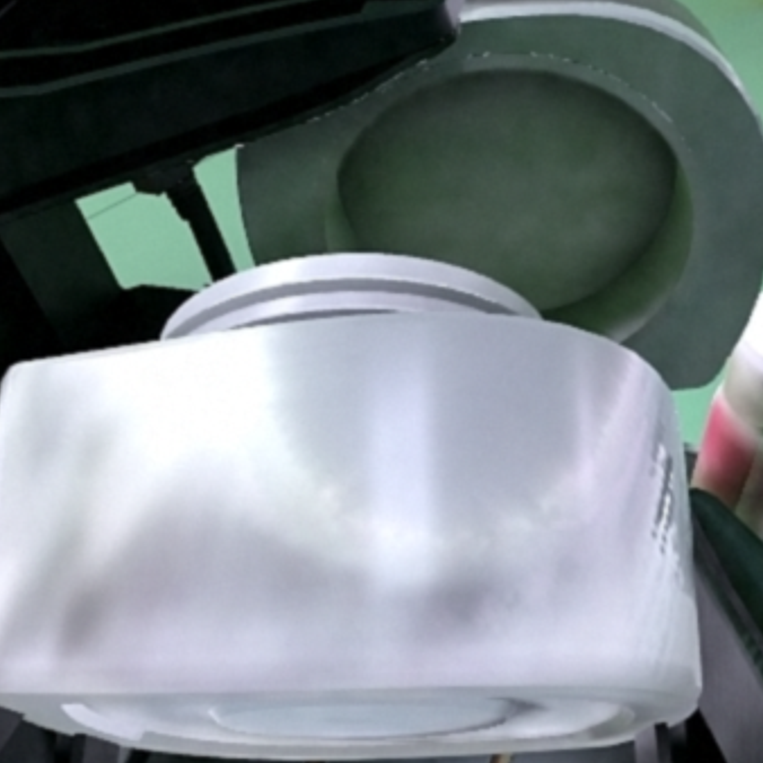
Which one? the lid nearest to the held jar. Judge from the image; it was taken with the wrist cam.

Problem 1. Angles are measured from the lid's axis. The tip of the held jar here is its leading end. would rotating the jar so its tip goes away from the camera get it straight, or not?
yes
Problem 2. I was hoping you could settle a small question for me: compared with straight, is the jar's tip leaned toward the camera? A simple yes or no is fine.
Yes
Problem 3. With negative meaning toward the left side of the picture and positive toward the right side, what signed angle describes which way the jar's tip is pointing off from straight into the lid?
-5°
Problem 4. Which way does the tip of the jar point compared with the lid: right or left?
Left
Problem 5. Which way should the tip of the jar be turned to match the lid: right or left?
Right
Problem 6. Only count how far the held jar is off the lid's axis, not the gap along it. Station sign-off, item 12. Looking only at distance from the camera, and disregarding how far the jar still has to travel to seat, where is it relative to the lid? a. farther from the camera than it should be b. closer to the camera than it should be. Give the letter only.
a
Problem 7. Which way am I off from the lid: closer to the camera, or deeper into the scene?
Deeper into the scene.
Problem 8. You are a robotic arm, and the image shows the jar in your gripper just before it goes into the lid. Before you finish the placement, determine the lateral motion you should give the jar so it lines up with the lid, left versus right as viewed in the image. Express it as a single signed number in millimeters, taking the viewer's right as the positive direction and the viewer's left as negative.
+14 mm
